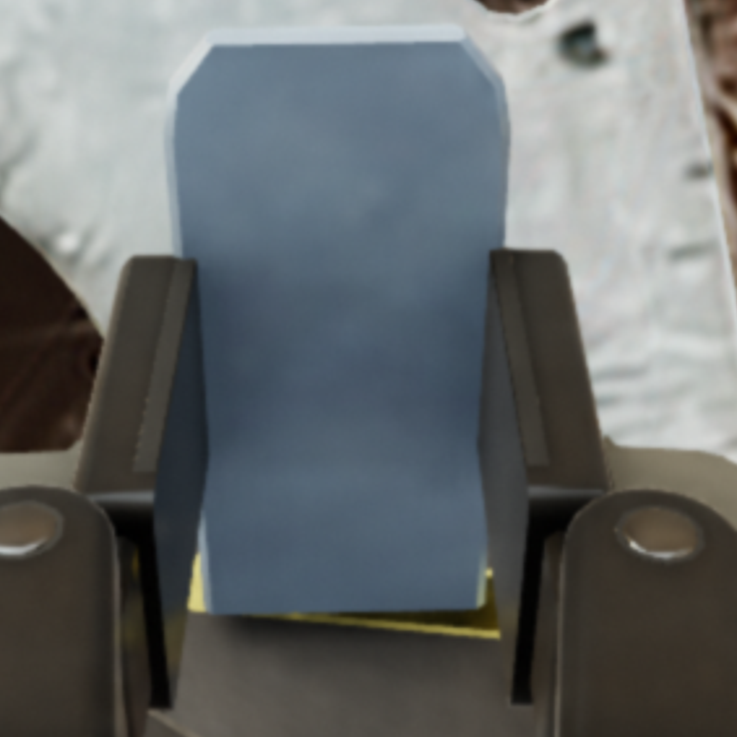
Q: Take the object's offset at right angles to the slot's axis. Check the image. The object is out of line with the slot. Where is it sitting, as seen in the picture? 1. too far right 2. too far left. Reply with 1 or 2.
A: 2
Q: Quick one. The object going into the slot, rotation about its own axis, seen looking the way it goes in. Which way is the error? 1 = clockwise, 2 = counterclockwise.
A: 2
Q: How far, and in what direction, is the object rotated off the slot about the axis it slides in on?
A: 7 degrees counterclockwise
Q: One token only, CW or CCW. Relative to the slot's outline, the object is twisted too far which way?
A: CCW
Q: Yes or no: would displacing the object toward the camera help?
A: No
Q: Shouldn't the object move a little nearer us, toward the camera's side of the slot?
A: No
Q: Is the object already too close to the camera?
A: Yes
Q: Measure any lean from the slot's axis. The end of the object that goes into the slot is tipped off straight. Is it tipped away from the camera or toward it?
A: toward
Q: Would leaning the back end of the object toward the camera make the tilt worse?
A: No
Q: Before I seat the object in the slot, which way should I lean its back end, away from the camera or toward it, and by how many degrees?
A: Toward the camera, by 2 degrees.
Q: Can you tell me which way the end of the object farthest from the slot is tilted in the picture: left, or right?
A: Left
